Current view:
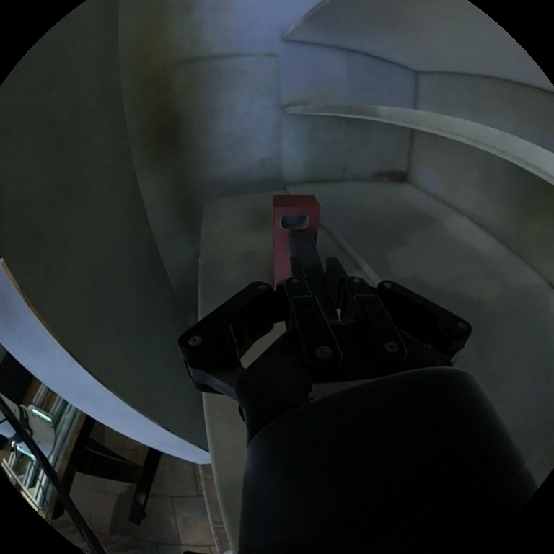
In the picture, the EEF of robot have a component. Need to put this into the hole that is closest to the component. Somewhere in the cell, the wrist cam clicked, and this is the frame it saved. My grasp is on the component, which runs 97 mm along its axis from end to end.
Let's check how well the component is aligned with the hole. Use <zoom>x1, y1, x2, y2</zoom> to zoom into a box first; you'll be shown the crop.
<zoom>210, 180, 340, 310</zoom>
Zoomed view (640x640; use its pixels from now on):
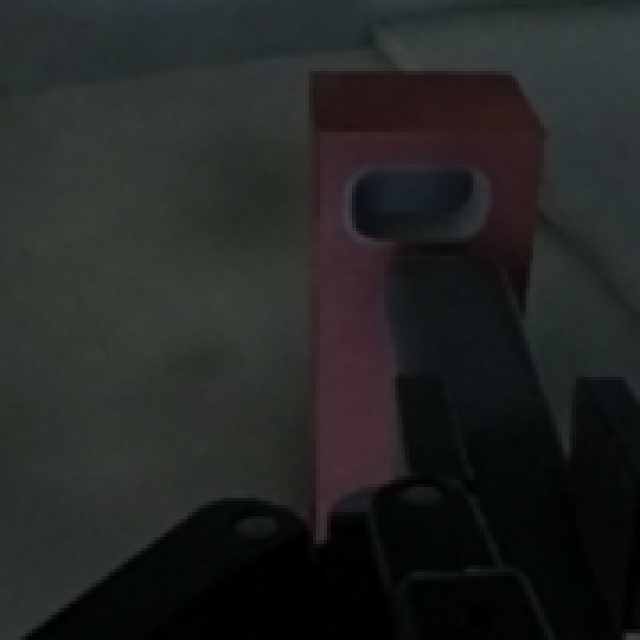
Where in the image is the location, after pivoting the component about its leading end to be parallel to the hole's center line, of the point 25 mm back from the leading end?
[457, 346]
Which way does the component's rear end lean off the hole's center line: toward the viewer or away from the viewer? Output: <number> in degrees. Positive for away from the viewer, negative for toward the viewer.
10
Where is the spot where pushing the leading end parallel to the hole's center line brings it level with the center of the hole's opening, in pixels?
[435, 267]
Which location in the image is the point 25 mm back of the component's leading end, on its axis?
[463, 365]
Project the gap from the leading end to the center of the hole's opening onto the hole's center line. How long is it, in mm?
2.6 mm
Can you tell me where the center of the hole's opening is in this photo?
[417, 204]
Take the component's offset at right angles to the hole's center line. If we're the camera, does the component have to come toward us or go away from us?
toward us
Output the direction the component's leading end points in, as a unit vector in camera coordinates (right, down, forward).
[-0.11, -0.75, 0.65]
